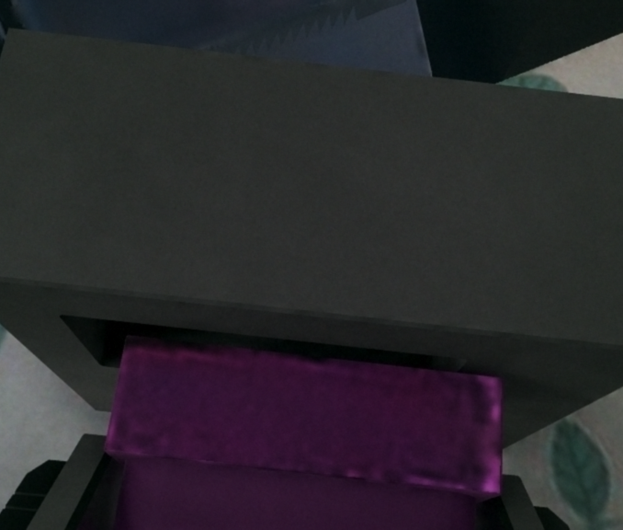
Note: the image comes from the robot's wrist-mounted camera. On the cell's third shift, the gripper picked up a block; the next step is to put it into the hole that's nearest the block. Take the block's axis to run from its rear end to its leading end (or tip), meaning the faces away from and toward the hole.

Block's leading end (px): (310, 379)
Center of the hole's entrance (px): (264, 363)
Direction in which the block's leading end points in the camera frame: [0.10, -0.92, 0.37]
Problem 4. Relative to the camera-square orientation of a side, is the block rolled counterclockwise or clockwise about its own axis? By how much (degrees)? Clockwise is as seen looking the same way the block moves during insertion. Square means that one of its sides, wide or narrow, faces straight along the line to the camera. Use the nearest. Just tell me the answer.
Clockwise, 2°
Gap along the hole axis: 2 mm
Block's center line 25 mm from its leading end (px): (296, 519)
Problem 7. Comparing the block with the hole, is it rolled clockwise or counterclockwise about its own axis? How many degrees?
Clockwise, 1°
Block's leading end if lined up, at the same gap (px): (263, 372)
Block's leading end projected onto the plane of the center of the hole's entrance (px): (311, 370)
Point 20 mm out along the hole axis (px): (251, 474)
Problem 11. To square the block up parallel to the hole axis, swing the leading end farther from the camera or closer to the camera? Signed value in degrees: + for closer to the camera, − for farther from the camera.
1
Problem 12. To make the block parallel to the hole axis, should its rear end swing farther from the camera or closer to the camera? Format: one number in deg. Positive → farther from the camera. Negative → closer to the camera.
1
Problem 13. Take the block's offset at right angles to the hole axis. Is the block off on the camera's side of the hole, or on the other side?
the other side
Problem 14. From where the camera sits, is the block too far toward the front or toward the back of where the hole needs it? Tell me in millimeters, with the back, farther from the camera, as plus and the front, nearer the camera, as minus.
+1 mm
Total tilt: 1°
